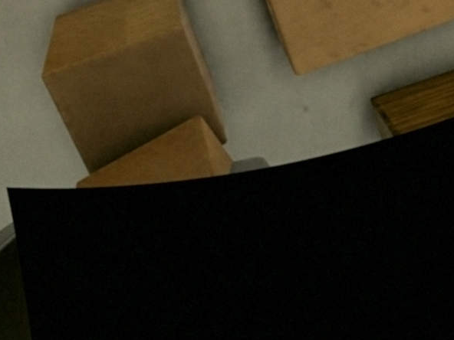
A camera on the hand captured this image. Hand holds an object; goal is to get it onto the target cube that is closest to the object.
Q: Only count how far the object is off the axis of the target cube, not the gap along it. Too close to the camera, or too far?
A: Too far.
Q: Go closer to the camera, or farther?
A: Closer.
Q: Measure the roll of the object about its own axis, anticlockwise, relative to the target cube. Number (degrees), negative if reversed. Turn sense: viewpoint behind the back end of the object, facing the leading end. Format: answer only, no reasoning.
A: 11
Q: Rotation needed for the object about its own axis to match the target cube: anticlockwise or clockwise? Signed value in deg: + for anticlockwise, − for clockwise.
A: -11
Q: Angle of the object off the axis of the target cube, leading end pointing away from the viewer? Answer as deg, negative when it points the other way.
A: -3
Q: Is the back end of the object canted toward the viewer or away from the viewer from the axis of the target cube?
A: away
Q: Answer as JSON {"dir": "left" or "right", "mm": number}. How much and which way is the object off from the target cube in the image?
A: {"dir": "right", "mm": 6}
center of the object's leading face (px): (173, 194)
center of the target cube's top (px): (137, 111)
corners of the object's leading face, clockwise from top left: (74, 181), (199, 111), (267, 207), (150, 269)
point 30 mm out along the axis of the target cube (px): (139, 206)
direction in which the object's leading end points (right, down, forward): [-0.11, -0.40, 0.91]
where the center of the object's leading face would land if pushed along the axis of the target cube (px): (172, 185)
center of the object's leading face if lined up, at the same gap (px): (137, 119)
